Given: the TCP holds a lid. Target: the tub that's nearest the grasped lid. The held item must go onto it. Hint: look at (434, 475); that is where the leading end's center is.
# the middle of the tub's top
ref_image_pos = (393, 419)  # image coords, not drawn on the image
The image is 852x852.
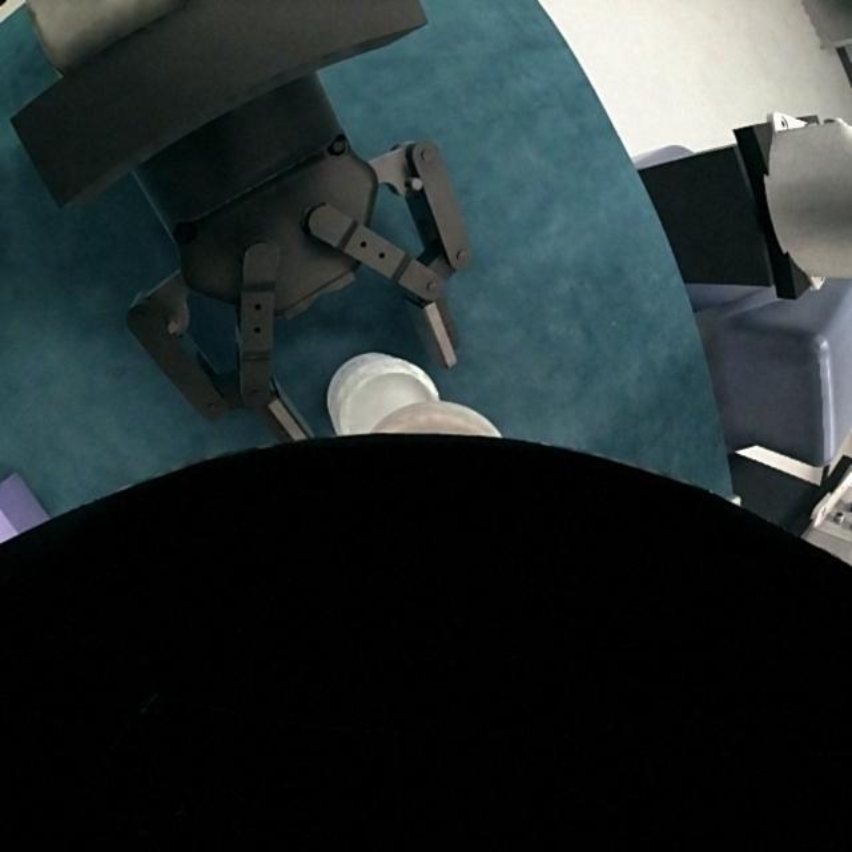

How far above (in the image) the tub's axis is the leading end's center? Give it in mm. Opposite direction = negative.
-12

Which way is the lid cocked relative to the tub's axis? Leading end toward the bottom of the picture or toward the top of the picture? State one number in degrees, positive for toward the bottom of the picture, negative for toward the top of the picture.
-4

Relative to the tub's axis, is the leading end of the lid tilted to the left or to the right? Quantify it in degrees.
Right, 19 degrees

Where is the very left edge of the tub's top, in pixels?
(342, 423)

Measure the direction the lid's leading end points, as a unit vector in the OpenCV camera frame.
[0.02, -0.32, 0.95]

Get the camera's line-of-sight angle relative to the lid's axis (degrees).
25 degrees

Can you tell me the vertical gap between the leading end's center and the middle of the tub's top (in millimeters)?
40 mm

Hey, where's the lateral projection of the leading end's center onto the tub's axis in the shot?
(421, 446)

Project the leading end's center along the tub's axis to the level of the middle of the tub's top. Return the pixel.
(405, 443)
